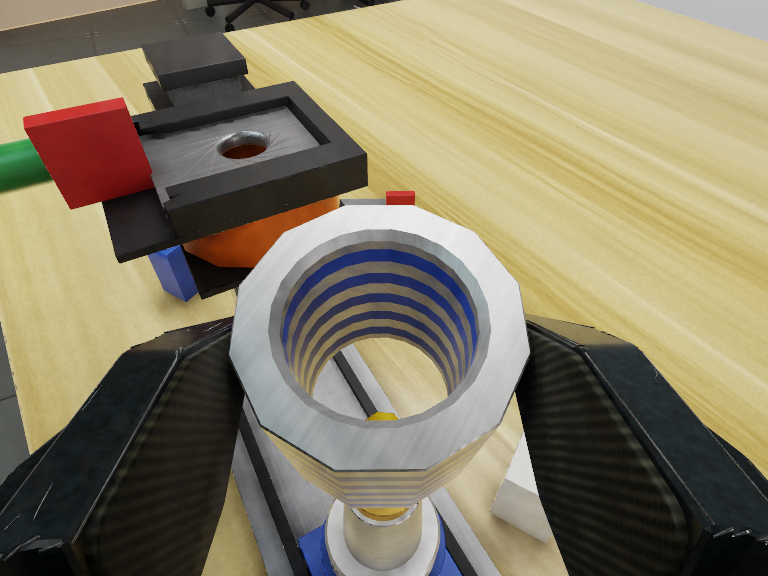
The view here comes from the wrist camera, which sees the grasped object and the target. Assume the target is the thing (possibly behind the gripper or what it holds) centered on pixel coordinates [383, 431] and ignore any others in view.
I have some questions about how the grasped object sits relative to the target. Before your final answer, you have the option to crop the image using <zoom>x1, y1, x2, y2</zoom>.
<zoom>220, 256, 540, 576</zoom>
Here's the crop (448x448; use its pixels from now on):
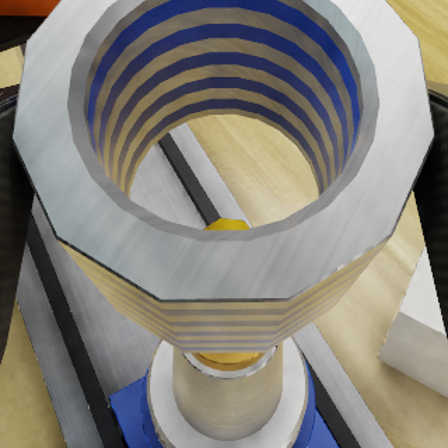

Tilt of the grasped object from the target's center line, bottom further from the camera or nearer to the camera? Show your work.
If it were straight, the grasped object would be seen about 30° from end-on
It's seen about 17° from end-on
Its top leans 30 - 17 = 13° nearer to the camera, so its bottom points further from the camera
=> further

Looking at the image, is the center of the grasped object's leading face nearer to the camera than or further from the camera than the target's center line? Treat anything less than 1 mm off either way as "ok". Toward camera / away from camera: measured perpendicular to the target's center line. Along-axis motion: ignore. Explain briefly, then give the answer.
Bottom at [224, 204], target at [228, 245]
Gap along the axis ≈ 18.4 mm
Pushed straight on, it lands at [224, 254]
Its miss has a component of 9.2 px nearer to the camera
Scale that way ≈ 4.93 px/mm
Offset = 9.2 / 4.93 = 1.9 mm
=> nearer

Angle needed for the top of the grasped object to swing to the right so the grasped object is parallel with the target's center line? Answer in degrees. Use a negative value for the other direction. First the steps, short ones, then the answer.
Bottom at [224, 204]
30 mm back along its center line: [223, 134]
If it were straight, that would be at [224, 89]
The difference has a component of 0.1 px to the right
At about 7.5 px/mm, that's 0.1 / 7.5 = 0.0 mm
Its top leans asin(0.0 / 30) = 0° that way
=> 0
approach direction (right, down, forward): [-0.01, 0.69, 0.72]
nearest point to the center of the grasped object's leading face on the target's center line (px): [229, 194]
